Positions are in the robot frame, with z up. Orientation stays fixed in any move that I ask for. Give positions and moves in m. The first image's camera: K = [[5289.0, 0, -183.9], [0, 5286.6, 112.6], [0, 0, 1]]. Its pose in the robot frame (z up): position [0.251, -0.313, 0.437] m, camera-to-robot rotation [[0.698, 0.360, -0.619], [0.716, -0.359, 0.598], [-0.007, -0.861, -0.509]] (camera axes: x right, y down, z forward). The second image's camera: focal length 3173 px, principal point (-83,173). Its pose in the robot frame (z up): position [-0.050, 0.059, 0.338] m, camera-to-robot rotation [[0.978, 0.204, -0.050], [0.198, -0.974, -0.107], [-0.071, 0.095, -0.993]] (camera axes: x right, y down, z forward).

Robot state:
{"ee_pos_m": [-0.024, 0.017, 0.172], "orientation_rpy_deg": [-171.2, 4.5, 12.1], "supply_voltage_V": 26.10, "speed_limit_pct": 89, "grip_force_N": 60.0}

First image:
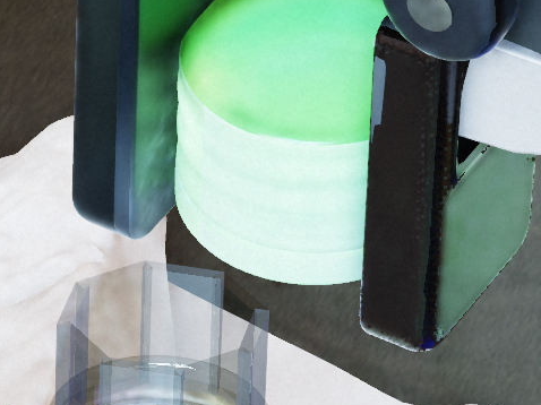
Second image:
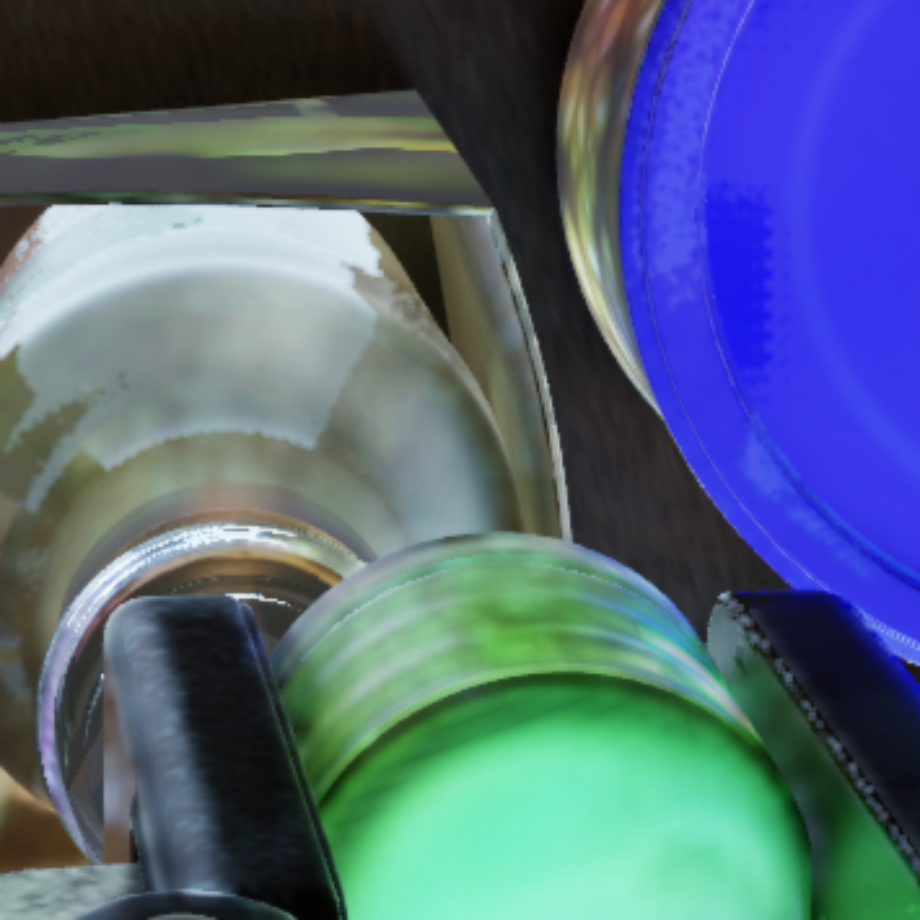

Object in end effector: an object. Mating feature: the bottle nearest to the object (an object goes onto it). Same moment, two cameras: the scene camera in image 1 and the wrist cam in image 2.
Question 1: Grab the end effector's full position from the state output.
[-0.024, 0.017, 0.172]

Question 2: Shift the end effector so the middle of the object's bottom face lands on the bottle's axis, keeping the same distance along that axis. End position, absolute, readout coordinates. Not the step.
[-0.034, 0.008, 0.172]

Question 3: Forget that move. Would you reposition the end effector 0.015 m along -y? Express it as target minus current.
[0.000, -0.015, 0.000]
